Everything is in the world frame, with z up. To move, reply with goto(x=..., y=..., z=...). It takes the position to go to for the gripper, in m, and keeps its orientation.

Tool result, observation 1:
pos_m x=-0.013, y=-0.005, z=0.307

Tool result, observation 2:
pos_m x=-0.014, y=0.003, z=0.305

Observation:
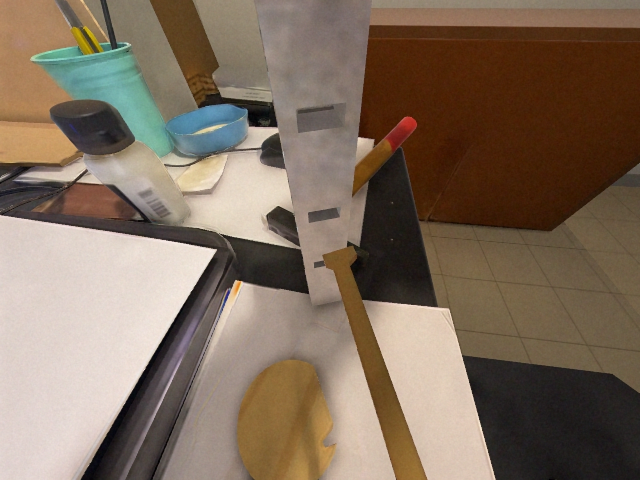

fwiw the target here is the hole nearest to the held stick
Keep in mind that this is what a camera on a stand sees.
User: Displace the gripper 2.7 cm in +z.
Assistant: goto(x=-0.014, y=0.003, z=0.332)

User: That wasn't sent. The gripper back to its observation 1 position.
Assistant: goto(x=-0.013, y=-0.005, z=0.307)
